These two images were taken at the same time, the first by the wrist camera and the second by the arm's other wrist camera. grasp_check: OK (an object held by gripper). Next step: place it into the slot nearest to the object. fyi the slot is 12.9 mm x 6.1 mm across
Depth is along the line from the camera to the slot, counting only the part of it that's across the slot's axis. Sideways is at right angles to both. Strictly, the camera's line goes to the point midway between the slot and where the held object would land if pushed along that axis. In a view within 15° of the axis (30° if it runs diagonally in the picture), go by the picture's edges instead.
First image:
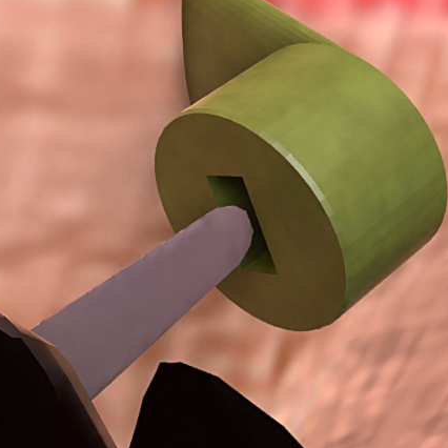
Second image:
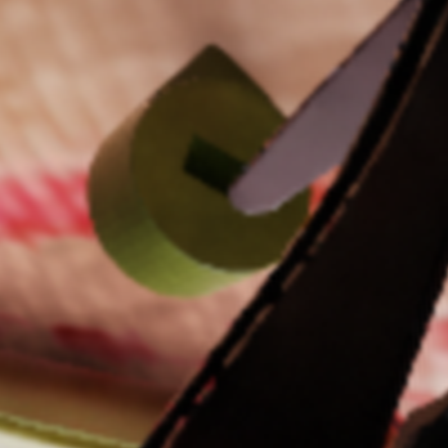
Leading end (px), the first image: [250, 218]
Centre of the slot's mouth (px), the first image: [242, 225]
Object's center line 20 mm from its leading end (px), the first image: [103, 326]
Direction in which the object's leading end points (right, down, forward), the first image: [0.79, -0.52, 0.32]
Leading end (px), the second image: [239, 207]
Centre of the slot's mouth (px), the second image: [225, 174]
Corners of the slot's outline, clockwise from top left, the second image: [193, 133], [270, 178], [258, 214], [179, 169]
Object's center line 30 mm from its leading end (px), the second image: [352, 118]
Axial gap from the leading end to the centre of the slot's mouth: 2.1 mm
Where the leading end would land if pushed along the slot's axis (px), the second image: [232, 211]
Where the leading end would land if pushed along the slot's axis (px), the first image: [263, 208]
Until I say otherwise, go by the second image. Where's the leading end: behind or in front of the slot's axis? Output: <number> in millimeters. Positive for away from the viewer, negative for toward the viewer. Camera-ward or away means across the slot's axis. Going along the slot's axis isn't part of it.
-2.3
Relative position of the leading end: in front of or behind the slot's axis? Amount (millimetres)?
In front, 2.3 mm
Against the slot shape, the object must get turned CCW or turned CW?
CW
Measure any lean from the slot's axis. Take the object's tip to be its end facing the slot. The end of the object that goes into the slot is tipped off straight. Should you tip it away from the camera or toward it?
away
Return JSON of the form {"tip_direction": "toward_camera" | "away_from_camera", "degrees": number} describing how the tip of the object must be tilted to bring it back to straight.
{"tip_direction": "away_from_camera", "degrees": 3}
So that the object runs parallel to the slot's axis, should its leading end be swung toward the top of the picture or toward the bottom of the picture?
Up
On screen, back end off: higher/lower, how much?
Higher, 5°
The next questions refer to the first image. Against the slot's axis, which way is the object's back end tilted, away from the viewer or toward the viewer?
Away
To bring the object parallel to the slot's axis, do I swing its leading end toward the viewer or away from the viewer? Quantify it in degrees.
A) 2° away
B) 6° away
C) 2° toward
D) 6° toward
B
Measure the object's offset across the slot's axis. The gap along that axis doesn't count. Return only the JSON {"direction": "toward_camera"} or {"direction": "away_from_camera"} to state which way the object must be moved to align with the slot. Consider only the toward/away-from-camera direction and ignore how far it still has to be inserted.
{"direction": "away_from_camera"}
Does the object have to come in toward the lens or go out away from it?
out
